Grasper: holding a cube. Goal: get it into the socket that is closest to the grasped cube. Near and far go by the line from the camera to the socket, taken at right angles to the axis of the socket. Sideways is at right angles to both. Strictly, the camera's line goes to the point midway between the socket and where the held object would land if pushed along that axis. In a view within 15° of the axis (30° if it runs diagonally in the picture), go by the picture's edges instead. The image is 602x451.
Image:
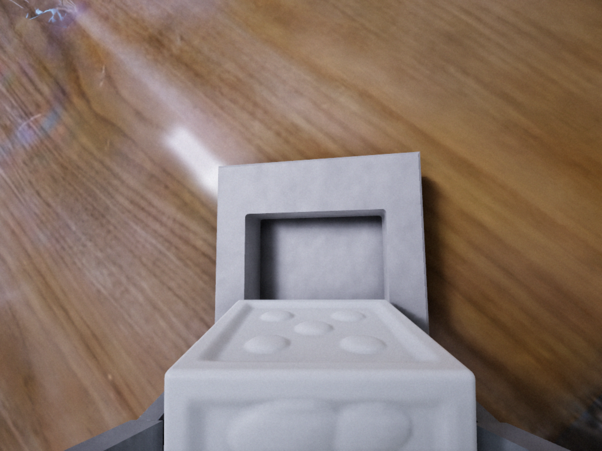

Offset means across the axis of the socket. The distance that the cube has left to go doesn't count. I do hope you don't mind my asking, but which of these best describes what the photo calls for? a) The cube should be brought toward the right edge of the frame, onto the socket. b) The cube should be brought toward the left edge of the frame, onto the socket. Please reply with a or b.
b
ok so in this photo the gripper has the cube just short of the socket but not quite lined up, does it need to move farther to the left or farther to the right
farther to the left
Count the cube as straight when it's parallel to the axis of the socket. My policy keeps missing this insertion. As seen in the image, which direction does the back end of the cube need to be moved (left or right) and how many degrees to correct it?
Left, 11 degrees
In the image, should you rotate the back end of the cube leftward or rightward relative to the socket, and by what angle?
Leftward, 11°
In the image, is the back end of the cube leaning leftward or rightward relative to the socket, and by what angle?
Rightward, 11°
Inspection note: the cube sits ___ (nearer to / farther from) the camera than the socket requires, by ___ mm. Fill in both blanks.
Farther from, 26 mm
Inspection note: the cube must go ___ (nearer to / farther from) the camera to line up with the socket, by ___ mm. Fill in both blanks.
Nearer to, 26 mm
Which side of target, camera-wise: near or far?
Far.
